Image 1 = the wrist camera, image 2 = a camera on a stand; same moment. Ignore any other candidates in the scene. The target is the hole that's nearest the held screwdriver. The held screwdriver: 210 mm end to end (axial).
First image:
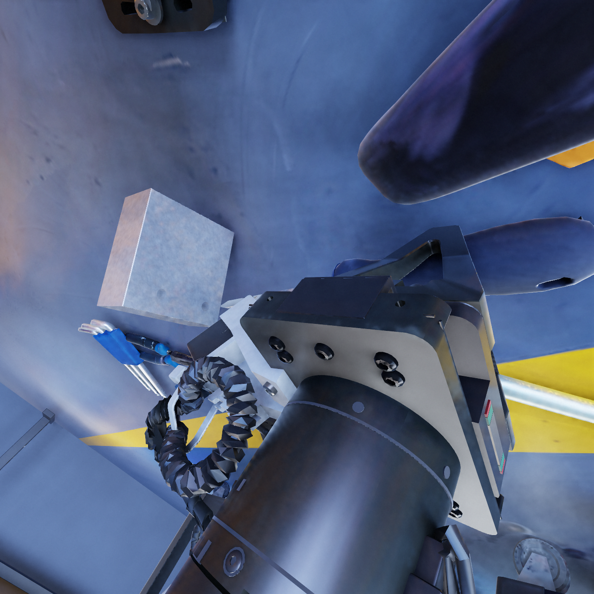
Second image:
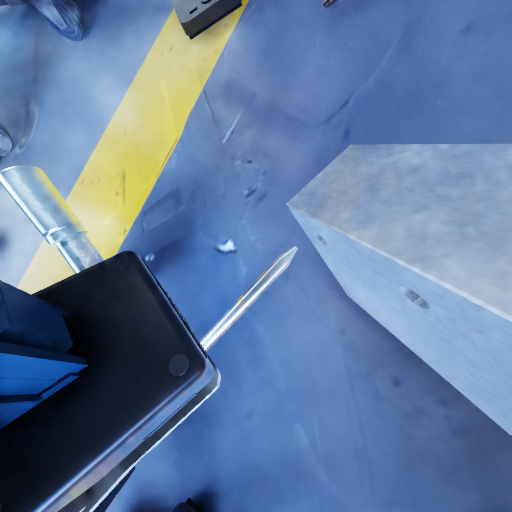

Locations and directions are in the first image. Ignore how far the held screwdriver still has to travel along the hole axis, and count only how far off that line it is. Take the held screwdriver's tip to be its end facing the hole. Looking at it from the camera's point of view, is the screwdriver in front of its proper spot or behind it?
behind
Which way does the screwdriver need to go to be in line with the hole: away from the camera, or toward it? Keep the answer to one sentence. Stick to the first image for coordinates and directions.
It needs to go toward the camera.
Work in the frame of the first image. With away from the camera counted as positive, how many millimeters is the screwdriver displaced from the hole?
8 mm
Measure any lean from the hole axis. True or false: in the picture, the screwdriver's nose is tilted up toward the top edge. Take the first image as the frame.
False
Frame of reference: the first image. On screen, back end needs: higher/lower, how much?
Lower, 7°
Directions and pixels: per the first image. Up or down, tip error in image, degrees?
Down 7°
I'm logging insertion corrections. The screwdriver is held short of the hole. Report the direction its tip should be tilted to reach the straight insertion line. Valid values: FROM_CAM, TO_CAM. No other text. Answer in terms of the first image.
FROM_CAM
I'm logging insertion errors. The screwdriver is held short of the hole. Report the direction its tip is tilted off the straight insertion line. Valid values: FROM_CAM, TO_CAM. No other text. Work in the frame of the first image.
TO_CAM
